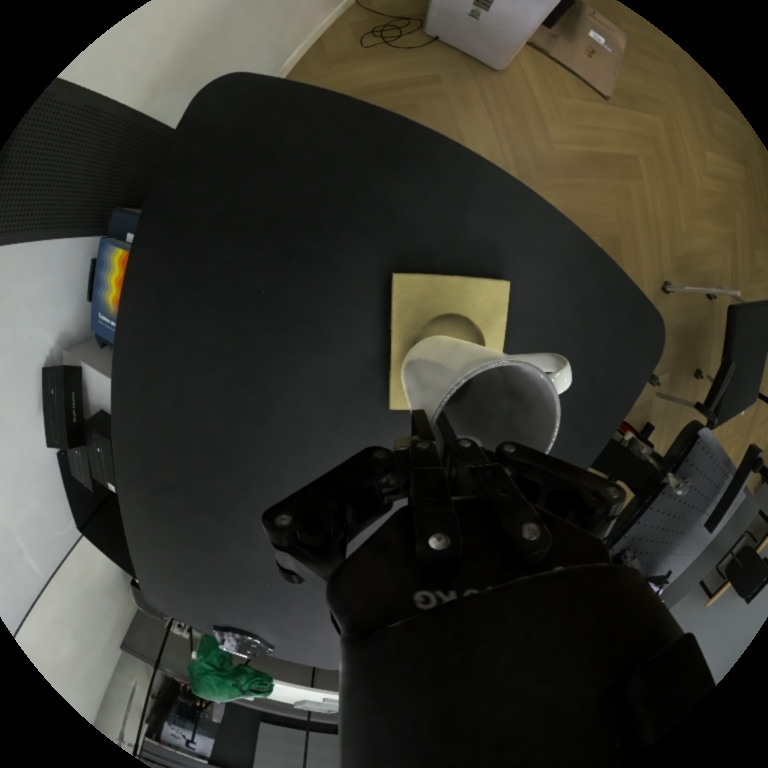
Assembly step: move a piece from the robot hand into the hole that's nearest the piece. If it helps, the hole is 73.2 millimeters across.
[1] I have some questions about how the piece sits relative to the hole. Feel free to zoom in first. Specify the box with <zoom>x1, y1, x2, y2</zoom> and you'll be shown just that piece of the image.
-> <zoom>330, 270, 570, 510</zoom>
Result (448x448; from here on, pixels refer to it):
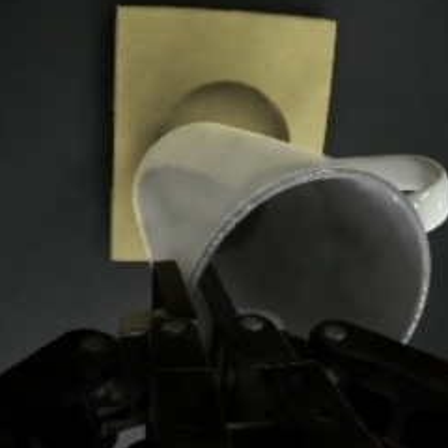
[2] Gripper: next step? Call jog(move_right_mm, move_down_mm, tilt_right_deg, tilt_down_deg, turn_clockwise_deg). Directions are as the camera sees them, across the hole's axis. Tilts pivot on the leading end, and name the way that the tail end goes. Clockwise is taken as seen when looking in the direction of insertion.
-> jog(14.7, -14.9, -5, 4, 0)
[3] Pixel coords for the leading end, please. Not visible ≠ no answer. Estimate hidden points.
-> (201, 190)
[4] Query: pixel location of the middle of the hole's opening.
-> (223, 150)
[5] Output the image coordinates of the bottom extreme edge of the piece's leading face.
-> (197, 255)
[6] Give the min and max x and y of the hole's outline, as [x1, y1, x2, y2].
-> [153, 80, 290, 214]
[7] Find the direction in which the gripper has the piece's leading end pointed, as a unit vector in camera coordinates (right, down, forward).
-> [-0.11, -0.31, 0.95]
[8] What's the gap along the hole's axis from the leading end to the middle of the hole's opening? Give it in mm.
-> Can't tell exactly at this size: roughly 0 to 25 mm. A closer look would help.
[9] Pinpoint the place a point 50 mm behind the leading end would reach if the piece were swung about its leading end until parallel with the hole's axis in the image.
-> (222, 232)
